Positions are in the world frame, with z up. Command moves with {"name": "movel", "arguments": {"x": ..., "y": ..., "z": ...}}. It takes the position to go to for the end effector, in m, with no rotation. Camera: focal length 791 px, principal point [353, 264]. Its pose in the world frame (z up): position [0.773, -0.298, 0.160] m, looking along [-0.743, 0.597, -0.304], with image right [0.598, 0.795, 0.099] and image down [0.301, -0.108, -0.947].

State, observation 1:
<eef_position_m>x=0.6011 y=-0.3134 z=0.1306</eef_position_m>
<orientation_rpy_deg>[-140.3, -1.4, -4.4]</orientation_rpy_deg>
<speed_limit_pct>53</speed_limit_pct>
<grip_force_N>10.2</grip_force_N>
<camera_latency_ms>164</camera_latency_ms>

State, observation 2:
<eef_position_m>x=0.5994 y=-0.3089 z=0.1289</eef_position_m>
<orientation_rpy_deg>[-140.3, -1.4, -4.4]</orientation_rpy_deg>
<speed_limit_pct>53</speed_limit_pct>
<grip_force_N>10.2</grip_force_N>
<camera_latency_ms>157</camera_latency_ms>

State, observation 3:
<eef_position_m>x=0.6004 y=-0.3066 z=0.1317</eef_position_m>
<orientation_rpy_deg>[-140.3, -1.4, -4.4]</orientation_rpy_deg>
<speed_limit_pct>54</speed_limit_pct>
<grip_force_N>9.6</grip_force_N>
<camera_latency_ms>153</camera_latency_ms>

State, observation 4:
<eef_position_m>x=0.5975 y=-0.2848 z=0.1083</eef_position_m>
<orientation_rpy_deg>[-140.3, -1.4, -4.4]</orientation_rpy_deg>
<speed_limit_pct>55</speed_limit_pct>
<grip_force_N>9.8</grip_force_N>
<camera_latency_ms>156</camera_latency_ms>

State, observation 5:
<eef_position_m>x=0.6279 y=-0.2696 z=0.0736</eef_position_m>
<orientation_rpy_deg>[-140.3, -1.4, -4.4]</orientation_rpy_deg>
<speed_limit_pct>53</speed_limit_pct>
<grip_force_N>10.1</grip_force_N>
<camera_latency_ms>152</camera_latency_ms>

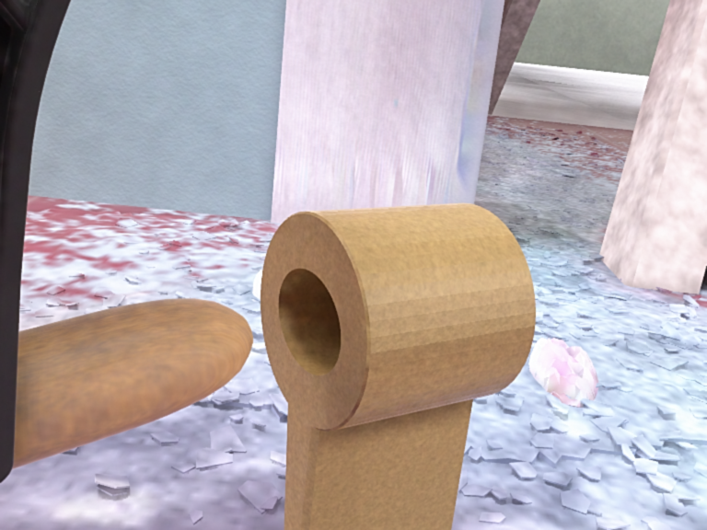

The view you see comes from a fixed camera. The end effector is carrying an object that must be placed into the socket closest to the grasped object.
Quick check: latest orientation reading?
[-140.3, -1.4, -4.4]

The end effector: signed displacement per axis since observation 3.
x=0.0275 y=0.0370 z=-0.0581

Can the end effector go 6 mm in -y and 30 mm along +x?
{"name": "movel", "arguments": {"x": 0.6579, "y": -0.2756, "z": 0.0736}}
